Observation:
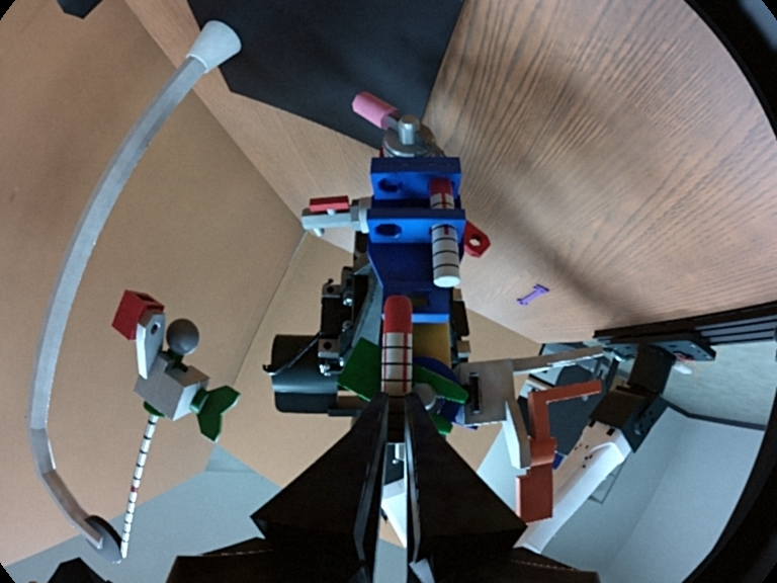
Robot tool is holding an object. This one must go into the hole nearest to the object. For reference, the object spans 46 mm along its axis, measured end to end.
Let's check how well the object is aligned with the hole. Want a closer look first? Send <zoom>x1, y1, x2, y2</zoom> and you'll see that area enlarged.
<zoom>270, 160, 570, 460</zoom>
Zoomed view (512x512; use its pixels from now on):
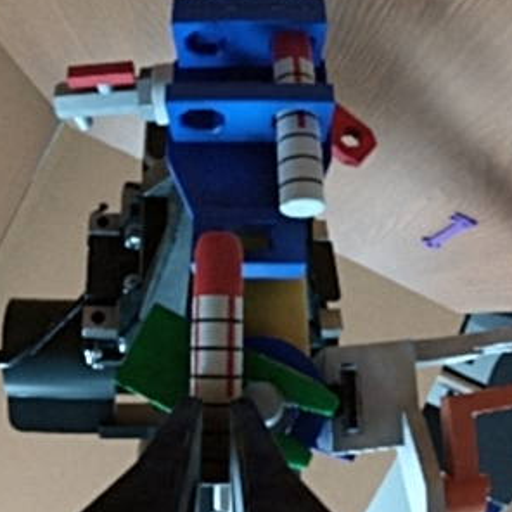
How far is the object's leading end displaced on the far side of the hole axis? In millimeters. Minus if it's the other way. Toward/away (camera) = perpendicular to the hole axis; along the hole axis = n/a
-4.5
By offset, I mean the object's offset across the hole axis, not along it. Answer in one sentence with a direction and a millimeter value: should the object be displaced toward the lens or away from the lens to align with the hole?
It should be displaced 4.5 mm away from the lens.
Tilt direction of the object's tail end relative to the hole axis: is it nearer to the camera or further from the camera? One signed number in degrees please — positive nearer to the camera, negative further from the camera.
-4.1
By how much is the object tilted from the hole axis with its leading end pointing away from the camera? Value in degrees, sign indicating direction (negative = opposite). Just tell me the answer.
-4.1
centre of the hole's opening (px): (202, 121)
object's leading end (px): (218, 235)
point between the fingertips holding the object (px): (216, 419)
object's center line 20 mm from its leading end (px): (217, 341)
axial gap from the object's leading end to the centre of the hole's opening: 27.2 mm
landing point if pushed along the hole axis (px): (220, 111)
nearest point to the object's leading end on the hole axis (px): (199, 242)
